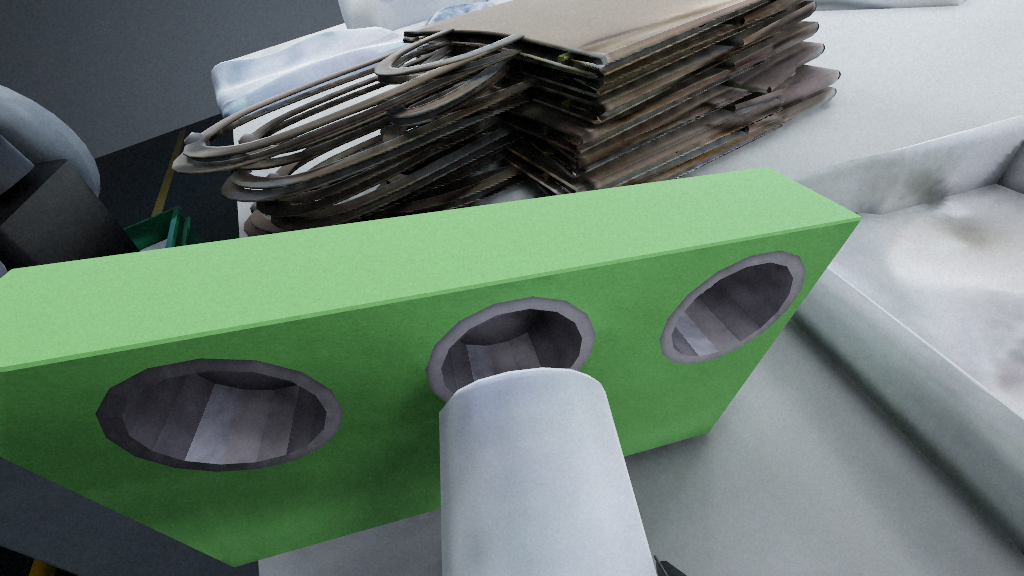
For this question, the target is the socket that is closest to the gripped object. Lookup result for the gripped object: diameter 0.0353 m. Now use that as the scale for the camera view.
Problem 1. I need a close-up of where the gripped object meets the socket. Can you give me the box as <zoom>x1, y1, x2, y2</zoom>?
<zoom>300, 156, 720, 576</zoom>
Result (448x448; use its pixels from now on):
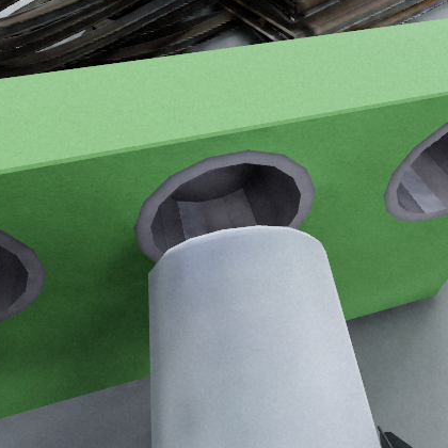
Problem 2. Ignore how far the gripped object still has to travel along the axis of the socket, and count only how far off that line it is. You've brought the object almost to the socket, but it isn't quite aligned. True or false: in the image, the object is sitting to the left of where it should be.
True
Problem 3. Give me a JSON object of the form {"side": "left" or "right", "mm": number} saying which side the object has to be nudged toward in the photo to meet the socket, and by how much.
{"side": "right", "mm": 0.9}
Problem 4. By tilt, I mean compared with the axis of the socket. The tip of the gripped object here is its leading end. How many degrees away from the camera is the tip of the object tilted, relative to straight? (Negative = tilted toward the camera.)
-12°
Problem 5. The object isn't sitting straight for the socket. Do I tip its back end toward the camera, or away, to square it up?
Toward
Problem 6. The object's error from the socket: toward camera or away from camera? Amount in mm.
Toward camera, 4.5 mm.
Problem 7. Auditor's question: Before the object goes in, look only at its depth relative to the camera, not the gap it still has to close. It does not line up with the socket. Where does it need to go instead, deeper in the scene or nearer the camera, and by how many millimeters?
Deeper in the scene, 4.5 mm
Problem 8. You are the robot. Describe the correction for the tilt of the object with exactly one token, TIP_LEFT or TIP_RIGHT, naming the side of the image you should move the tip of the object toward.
TIP_LEFT
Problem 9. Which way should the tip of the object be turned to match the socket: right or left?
Left
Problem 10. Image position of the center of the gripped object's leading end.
(236, 256)
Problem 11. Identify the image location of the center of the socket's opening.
(228, 219)
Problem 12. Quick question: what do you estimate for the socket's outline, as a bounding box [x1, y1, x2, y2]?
[151, 164, 301, 264]
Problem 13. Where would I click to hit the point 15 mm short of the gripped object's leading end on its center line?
(248, 335)
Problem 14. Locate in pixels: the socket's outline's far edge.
(240, 258)
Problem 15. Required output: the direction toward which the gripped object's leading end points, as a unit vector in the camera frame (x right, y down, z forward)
[-0.13, -0.82, 0.56]
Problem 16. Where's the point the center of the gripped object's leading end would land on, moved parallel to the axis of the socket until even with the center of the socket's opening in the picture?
(221, 209)
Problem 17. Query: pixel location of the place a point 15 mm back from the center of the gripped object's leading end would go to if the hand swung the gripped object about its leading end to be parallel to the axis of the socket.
(259, 327)
